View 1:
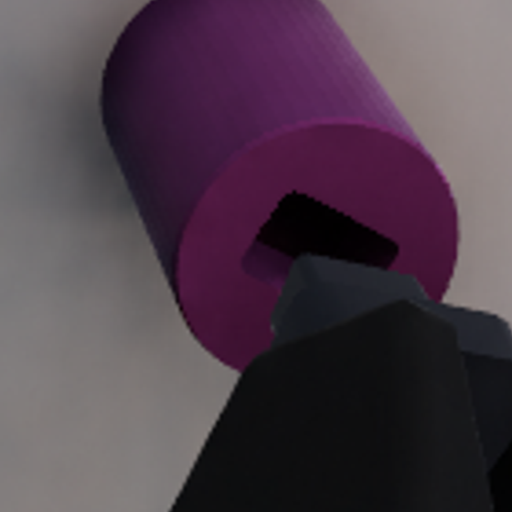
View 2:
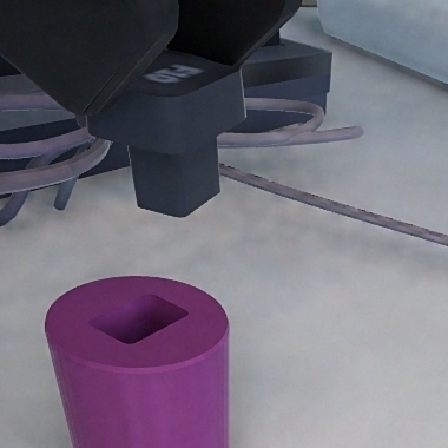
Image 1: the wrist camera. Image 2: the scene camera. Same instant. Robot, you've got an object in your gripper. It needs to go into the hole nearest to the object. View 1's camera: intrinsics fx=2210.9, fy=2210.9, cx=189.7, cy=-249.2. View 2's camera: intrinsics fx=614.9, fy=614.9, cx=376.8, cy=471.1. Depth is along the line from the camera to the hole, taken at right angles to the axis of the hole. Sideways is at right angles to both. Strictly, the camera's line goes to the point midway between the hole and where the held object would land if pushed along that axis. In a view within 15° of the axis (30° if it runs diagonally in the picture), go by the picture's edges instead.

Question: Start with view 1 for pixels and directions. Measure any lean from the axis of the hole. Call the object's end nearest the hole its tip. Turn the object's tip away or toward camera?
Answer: away
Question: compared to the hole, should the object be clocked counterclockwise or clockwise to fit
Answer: clockwise
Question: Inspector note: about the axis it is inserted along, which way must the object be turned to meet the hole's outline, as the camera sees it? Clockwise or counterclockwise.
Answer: clockwise
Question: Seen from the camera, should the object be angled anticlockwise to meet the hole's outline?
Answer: No
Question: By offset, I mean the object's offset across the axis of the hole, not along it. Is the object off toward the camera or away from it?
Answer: toward
